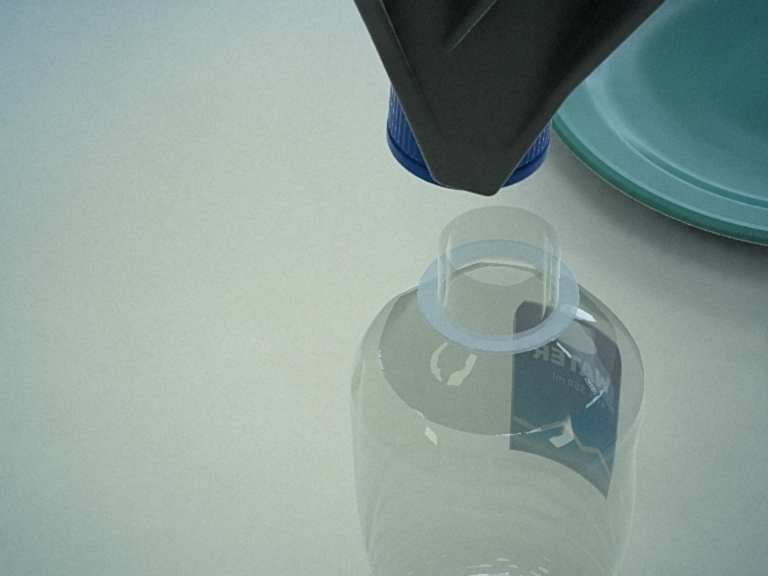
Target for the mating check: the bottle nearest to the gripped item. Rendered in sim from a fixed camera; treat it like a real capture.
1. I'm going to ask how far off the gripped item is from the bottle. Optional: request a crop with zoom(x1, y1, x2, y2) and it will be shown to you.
zoom(320, 40, 660, 380)
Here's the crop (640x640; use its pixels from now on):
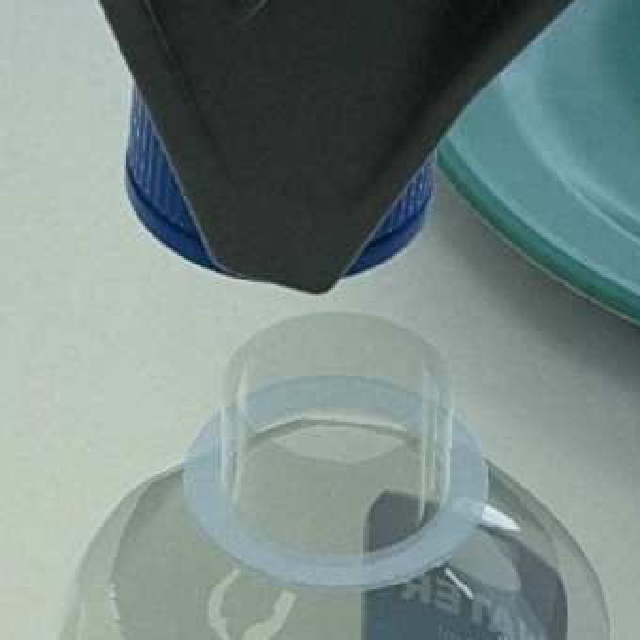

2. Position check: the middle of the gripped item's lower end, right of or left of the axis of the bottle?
left

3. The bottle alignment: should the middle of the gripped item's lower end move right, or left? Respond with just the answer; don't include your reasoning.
right

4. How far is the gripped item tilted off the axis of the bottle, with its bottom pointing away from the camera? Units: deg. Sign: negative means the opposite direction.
-1

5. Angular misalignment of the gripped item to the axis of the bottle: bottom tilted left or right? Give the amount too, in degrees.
left, 4°

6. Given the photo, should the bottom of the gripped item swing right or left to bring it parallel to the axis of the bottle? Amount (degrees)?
right, 4°

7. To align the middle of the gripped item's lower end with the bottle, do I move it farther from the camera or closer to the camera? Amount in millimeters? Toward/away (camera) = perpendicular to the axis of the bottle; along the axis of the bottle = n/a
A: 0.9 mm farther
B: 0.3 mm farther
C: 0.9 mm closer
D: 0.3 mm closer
A

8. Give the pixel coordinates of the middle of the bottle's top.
(337, 389)

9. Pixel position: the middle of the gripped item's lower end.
(278, 185)

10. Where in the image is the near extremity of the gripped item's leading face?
(276, 286)

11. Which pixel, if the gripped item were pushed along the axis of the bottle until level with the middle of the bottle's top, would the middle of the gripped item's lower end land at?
(277, 394)
